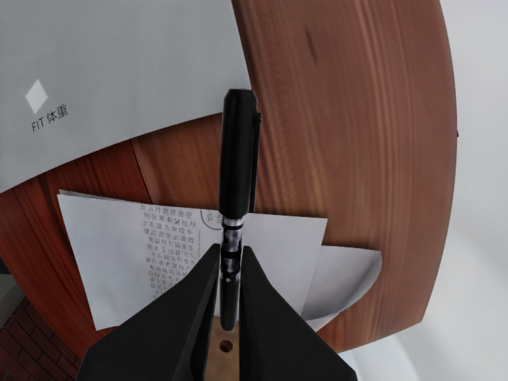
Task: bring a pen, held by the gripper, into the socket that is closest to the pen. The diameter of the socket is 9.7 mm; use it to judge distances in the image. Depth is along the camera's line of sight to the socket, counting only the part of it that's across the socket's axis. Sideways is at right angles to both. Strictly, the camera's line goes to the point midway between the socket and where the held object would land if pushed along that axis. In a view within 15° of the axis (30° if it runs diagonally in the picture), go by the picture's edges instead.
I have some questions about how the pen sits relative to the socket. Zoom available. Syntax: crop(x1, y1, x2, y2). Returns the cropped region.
crop(170, 280, 270, 380)
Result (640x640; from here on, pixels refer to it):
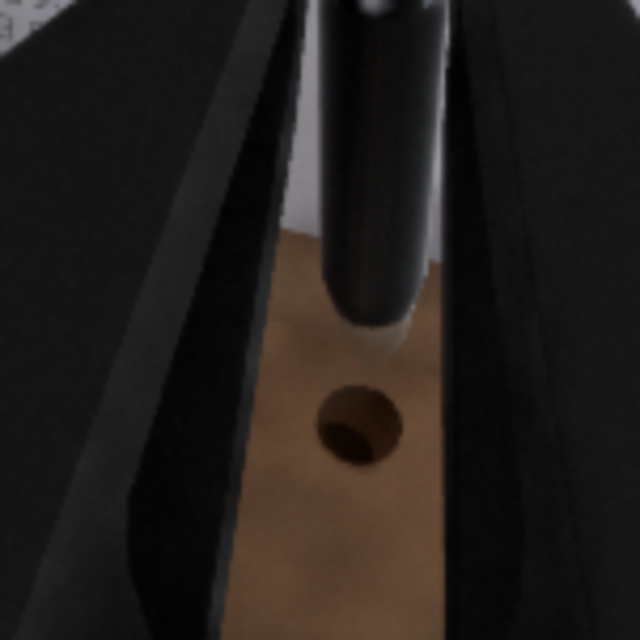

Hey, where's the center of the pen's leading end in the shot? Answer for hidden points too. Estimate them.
(370, 374)

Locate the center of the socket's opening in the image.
(359, 424)

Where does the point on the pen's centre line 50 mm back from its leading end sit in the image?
(380, 48)

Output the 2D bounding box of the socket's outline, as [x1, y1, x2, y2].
[316, 385, 402, 464]

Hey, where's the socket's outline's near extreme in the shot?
(335, 457)

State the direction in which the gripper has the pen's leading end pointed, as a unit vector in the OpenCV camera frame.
[-0.09, 0.91, 0.41]

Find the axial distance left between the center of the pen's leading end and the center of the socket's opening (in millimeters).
22 mm

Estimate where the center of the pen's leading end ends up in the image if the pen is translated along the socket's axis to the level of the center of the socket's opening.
(336, 424)

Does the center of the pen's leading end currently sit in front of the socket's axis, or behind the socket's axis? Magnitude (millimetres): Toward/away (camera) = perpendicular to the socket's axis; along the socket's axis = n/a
in front, 1 mm

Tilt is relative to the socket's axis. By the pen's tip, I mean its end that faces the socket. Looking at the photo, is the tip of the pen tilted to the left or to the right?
To the right.

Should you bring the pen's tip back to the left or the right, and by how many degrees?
The left, 16°

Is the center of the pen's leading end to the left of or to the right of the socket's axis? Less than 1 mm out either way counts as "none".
left

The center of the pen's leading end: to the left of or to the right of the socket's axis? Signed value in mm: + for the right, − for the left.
-2

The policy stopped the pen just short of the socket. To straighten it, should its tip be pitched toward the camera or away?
Its tip should be pitched away from the camera.
